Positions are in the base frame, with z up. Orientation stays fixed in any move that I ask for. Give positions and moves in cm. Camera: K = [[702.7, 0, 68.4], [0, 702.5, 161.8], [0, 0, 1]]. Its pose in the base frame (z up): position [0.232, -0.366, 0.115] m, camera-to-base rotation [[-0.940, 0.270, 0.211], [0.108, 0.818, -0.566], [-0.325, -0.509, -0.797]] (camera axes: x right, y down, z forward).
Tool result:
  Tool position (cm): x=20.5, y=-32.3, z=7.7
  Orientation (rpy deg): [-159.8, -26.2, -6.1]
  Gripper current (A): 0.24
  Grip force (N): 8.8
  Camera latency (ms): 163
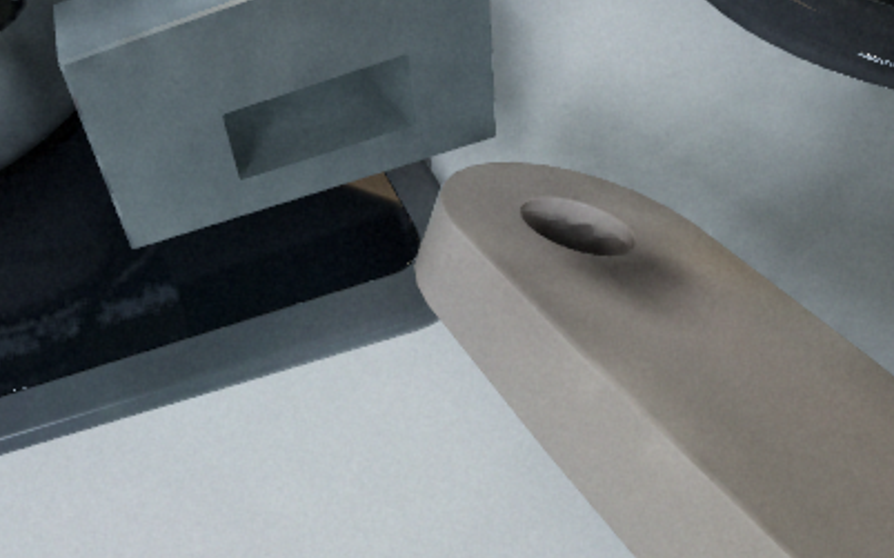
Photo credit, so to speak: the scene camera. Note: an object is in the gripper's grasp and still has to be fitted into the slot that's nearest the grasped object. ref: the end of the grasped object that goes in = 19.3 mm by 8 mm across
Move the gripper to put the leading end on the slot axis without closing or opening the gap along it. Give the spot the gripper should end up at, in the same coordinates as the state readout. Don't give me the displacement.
x=21.4, y=-32.3, z=8.0

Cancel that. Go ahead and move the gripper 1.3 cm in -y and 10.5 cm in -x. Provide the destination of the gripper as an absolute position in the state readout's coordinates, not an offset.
x=10.0, y=-33.6, z=7.7
